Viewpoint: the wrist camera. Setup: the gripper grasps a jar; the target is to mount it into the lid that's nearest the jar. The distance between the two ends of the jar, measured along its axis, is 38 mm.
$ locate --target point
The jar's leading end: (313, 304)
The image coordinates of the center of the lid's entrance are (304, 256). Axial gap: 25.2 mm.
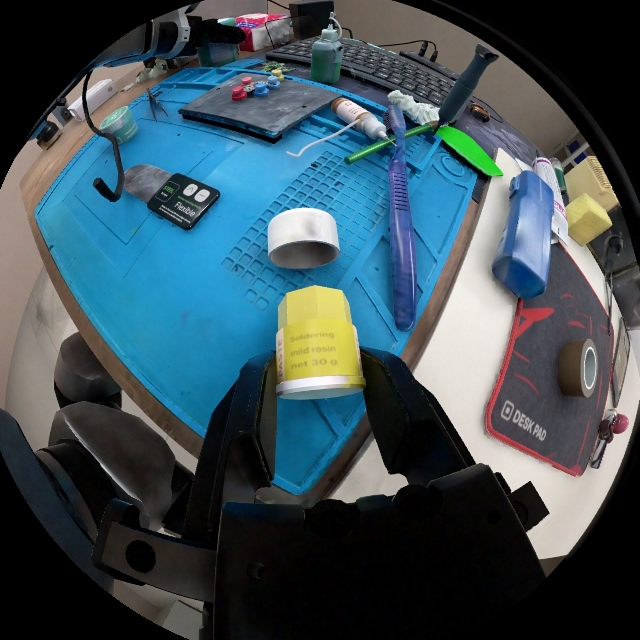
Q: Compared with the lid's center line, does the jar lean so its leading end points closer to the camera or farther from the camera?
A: Farther

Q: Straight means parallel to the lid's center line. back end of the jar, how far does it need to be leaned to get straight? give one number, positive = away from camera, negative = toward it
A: +16°

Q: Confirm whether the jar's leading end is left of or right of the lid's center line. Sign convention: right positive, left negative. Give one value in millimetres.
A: 2.6

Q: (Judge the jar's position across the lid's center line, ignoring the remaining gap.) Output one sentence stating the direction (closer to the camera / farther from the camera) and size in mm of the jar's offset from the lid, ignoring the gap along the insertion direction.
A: The jar is 6.1 mm closer to the camera.

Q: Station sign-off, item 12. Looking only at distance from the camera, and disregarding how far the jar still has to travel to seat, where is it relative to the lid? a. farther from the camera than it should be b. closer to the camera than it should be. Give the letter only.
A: b
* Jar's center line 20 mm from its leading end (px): (317, 349)
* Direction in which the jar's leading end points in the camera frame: [-0.09, -0.91, 0.41]
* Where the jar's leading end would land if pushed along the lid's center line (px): (309, 250)
